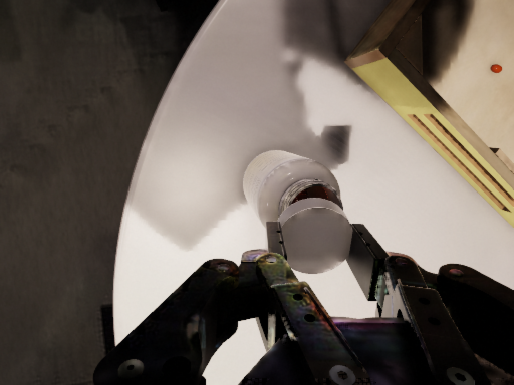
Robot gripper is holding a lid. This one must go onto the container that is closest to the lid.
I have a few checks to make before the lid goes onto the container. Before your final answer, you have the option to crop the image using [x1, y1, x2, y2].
[250, 140, 410, 300]
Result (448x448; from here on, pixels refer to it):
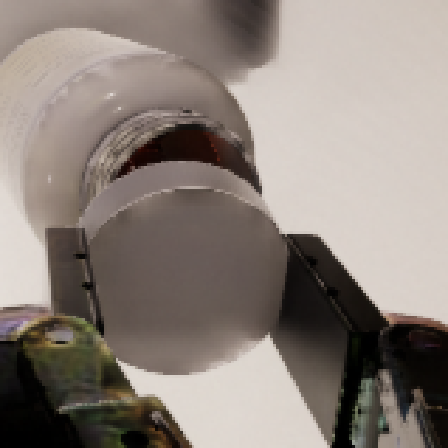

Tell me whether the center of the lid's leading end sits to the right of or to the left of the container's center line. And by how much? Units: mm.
left, 5.5 mm

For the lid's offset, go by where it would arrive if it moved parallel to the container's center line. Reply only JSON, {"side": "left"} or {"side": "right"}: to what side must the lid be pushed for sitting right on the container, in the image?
{"side": "right"}

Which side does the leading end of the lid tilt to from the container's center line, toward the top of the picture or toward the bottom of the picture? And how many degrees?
up, 10°

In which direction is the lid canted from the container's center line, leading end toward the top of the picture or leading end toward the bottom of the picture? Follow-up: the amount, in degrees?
up, 10°

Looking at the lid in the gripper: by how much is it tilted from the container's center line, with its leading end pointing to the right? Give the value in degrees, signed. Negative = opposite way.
11

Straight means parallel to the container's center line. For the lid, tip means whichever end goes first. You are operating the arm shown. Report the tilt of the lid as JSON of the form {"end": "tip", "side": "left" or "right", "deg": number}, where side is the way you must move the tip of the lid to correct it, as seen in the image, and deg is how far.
{"end": "tip", "side": "left", "deg": 11}

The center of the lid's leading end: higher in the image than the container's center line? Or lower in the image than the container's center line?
lower

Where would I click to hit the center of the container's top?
(182, 207)

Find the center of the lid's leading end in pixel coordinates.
(173, 255)

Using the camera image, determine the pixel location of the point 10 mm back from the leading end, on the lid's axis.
(182, 282)

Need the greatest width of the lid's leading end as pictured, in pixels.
209 px

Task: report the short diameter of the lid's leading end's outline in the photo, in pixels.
179 px

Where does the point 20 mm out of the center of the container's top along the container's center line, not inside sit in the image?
(223, 239)

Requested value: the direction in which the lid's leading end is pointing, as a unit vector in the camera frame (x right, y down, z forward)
[-0.01, -0.39, 0.92]

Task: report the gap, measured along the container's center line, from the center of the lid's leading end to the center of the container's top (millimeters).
10.3 mm

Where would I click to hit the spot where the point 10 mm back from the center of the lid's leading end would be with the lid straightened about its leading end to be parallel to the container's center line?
(193, 273)

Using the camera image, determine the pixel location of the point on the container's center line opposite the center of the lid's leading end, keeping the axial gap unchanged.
(202, 223)
